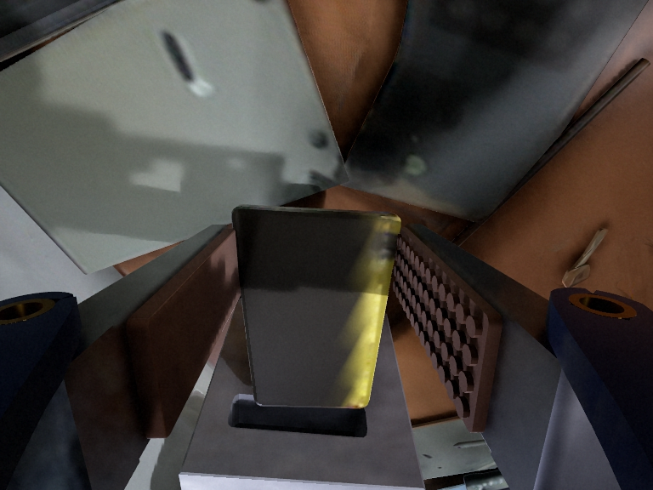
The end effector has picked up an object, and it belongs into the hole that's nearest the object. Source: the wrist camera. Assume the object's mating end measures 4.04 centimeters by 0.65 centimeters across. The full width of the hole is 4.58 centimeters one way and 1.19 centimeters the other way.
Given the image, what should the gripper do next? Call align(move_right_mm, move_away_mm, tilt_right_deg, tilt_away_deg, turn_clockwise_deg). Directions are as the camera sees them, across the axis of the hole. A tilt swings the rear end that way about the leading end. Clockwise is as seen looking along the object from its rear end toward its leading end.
align(-3.5, -3.0, 7, -14, 0)
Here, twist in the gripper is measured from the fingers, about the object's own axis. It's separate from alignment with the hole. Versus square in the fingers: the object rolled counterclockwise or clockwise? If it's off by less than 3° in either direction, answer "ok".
ok
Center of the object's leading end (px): (311, 403)
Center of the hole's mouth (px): (299, 415)
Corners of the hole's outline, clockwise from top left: (234, 393), (364, 404), (368, 438), (225, 427)
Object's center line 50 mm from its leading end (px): (316, 263)
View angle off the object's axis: 48°
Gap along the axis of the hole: 3.2 mm
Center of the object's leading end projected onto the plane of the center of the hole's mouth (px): (310, 408)
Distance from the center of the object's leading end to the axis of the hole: 4.6 mm
